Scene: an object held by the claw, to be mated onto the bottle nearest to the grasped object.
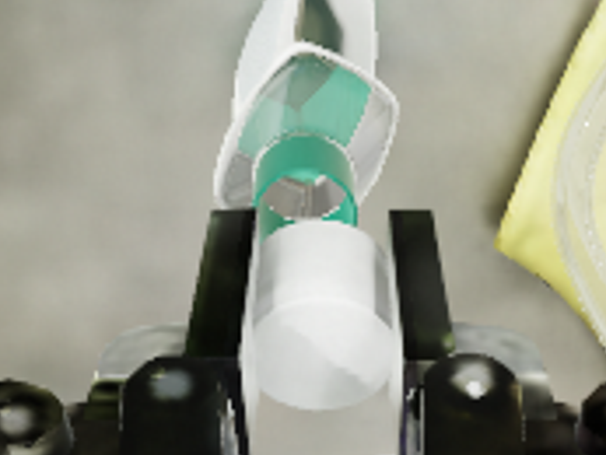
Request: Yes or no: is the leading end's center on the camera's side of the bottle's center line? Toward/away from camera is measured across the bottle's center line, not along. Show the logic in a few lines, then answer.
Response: Leading end at [318, 278], bottle at [304, 217]
Gap along the axis ≈ 31.1 mm
Pushed straight on, it lands at [315, 194]
Its miss has a component of 22.9 px towards the camera
Scale that way ≈ 4.8 px/mm
Offset = 22.9 / 4.8 = 4.8 mm
So: yes

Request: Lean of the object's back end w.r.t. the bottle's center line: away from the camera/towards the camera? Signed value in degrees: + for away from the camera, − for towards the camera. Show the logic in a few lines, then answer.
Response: If it were straight, the object would be seen about 30° from end-on
It's seen about 39° from end-on
Its back end leans 39 - 30 = 9° away from the camera, so its leading end points towards the camera
So: 9
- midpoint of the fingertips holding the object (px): [319, 270]
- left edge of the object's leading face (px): [246, 279]
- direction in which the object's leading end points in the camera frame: [-0.10, -0.60, 0.79]
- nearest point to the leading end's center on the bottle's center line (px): [305, 304]
